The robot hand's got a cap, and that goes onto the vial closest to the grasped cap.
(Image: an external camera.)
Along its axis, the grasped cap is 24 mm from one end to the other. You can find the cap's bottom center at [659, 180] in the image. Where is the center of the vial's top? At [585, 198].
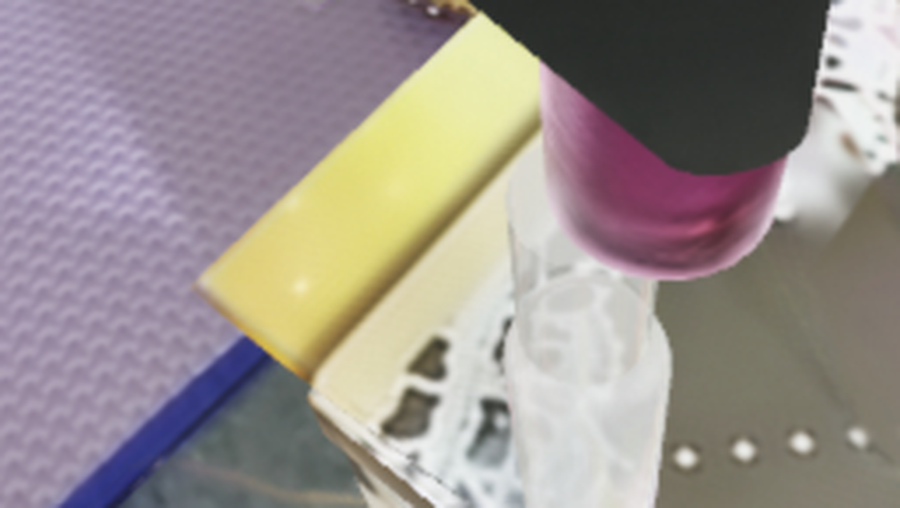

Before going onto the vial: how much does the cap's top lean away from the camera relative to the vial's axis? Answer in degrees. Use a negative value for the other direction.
+2
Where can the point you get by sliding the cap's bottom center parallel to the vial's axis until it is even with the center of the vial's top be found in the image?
[655, 212]
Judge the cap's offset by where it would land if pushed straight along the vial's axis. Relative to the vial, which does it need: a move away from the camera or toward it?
away
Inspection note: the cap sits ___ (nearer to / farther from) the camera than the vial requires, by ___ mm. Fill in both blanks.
Nearer to, 1 mm
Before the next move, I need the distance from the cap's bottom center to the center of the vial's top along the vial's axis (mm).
4 mm
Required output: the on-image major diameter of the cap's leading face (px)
232 px
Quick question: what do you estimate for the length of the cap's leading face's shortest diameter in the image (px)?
187 px
